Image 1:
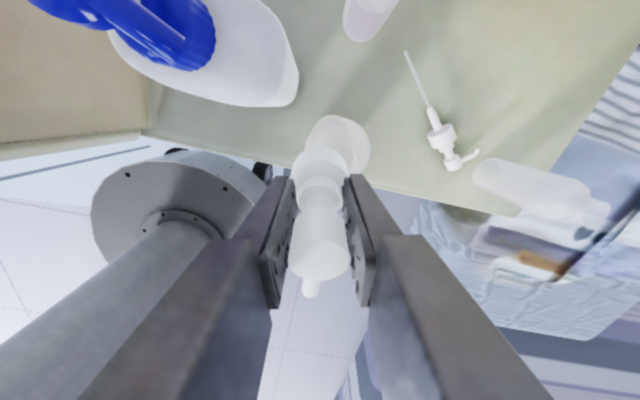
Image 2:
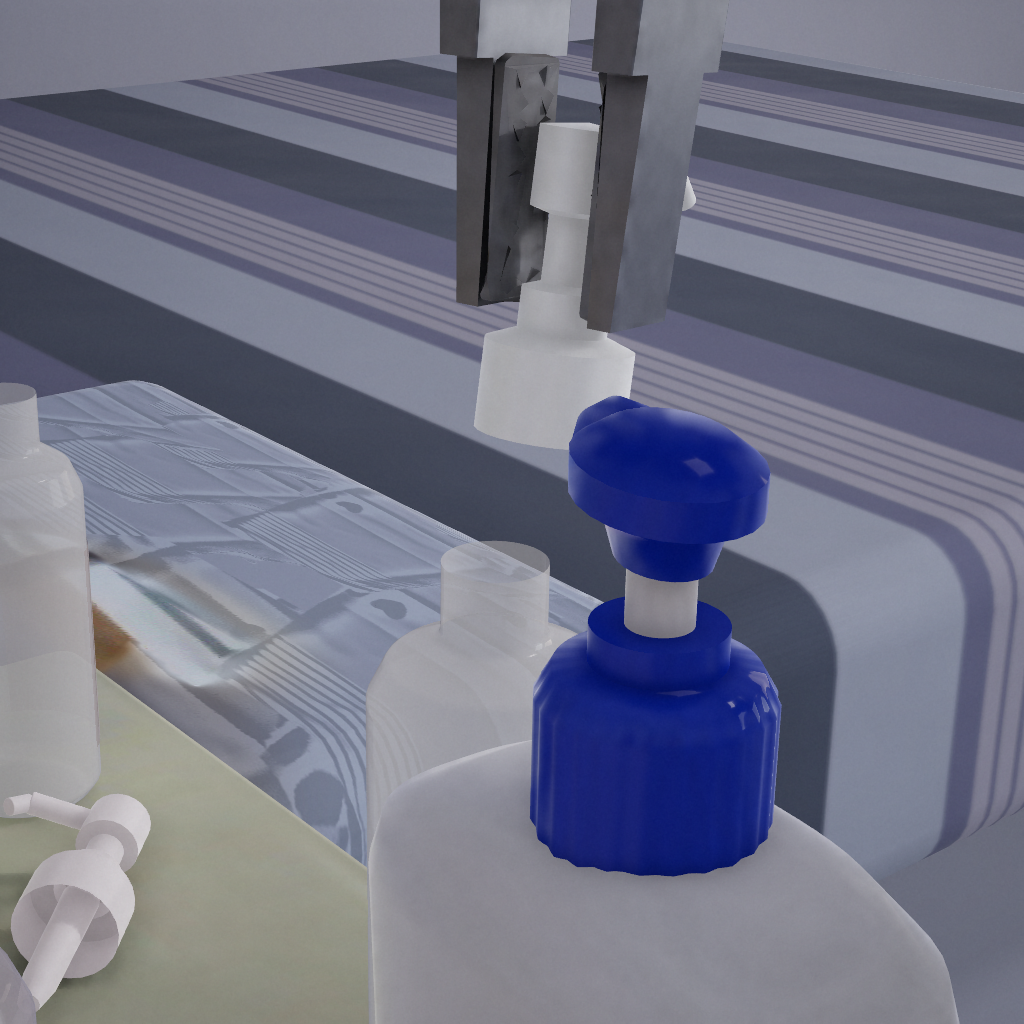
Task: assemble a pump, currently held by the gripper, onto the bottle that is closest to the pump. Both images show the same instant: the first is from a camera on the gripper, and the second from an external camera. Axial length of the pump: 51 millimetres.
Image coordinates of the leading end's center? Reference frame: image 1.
(319, 172)

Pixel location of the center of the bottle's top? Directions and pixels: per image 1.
(338, 156)

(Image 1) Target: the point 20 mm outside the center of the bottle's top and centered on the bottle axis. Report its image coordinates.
(341, 164)

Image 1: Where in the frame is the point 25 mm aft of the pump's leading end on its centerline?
(318, 205)

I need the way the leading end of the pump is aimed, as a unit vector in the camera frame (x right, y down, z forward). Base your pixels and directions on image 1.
[0.01, -0.59, 0.81]

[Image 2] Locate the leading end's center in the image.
(548, 436)

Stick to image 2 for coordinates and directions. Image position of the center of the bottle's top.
(494, 632)

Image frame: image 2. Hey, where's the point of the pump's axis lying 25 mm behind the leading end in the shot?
(571, 286)

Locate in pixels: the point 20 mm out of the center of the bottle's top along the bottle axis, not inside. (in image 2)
(495, 526)

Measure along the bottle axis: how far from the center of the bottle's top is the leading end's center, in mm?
39.4 mm

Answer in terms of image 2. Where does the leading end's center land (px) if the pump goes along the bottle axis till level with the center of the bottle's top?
(542, 651)

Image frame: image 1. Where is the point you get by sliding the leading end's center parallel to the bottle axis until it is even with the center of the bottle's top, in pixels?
(320, 155)

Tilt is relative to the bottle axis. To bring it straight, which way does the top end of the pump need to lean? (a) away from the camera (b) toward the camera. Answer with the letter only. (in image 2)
b

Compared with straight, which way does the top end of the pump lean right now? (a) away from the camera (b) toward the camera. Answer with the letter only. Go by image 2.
a

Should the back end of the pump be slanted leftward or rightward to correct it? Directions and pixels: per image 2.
It should be slanted leftward.

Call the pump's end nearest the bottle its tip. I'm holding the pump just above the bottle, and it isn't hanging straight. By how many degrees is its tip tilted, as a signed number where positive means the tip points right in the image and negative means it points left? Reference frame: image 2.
-8°

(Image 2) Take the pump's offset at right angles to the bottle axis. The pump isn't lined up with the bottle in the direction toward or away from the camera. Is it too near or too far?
Too near

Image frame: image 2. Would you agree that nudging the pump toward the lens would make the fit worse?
Yes

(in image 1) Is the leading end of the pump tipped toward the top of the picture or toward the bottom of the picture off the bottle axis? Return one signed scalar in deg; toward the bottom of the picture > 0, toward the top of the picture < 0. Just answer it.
-12

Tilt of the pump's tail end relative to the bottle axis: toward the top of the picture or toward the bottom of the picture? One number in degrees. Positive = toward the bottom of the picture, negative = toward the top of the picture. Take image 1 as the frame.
12
